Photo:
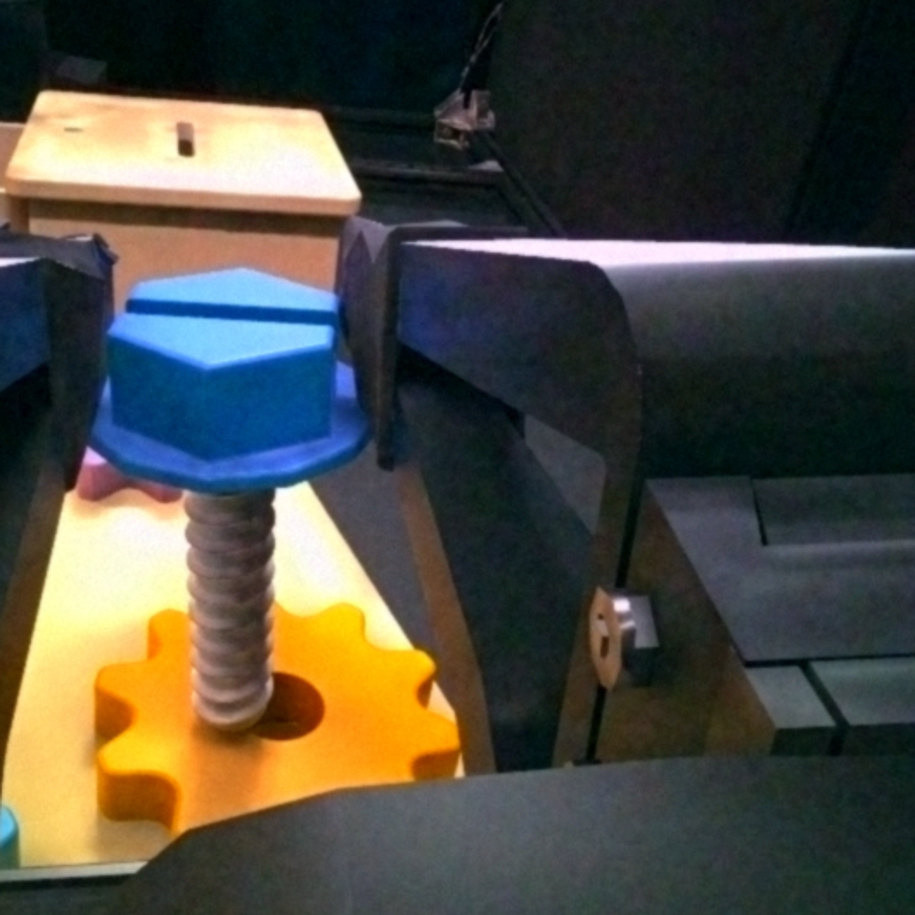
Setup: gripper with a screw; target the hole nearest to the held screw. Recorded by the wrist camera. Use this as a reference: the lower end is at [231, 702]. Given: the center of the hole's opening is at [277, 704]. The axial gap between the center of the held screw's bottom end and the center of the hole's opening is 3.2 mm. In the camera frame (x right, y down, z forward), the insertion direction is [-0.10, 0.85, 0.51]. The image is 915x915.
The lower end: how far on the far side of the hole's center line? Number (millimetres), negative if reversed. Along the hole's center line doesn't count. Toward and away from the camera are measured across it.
-3.7
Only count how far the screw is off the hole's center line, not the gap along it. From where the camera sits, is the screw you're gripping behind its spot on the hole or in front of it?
In front
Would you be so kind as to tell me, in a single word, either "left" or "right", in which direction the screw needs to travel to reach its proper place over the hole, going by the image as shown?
right
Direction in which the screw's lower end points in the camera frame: [-0.03, 0.86, 0.51]
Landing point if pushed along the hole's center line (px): [230, 719]
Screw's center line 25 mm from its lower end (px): [230, 558]
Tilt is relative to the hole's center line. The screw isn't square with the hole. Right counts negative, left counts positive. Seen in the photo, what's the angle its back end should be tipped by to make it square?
-4°
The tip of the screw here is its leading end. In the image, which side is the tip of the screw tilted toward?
Right
